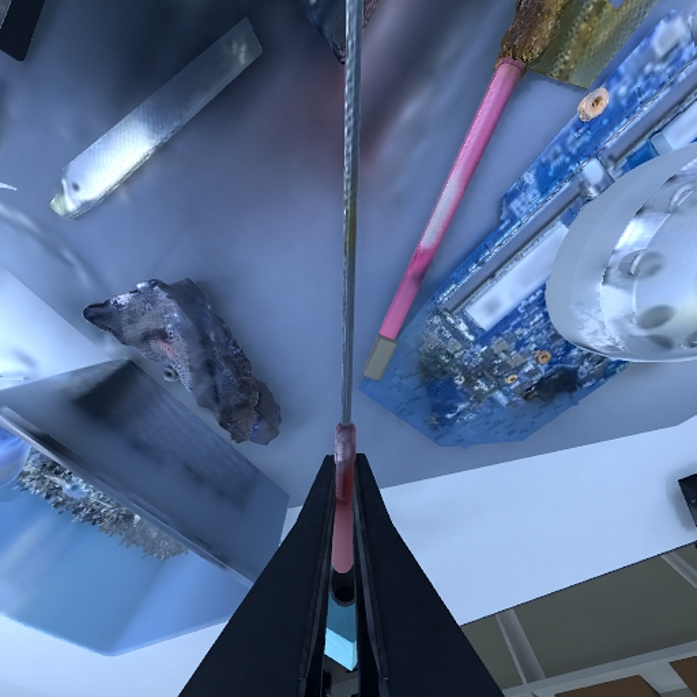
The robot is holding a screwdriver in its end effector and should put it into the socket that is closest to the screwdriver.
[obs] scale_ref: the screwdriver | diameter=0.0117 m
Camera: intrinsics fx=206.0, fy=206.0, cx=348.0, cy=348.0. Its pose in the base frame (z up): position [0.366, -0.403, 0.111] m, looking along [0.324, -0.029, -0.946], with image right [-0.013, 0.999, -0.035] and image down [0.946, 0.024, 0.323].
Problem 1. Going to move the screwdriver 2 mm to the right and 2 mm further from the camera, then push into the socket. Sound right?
Yes. It's already straight, so go ahead.
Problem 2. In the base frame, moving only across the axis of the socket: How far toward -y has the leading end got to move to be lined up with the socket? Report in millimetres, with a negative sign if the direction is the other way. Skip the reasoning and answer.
-2
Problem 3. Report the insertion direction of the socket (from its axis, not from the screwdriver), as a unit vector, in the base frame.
[1.00, -0.01, 0.00]
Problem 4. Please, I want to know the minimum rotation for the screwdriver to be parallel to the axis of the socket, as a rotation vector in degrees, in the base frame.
[0, 1, 0]
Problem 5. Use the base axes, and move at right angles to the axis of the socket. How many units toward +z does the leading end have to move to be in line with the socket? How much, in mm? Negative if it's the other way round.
-2
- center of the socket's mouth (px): [345, 581]
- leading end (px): [342, 560]
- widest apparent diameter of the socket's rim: 39 px
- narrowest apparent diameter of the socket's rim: 28 px
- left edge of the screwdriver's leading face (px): [331, 560]
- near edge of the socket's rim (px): [345, 602]
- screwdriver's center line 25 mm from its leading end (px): [343, 527]
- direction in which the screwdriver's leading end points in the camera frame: [-0.02, 0.95, 0.31]
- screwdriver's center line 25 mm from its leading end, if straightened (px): [343, 528]
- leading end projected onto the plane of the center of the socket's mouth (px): [342, 586]
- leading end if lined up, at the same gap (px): [345, 555]
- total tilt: 1 degree
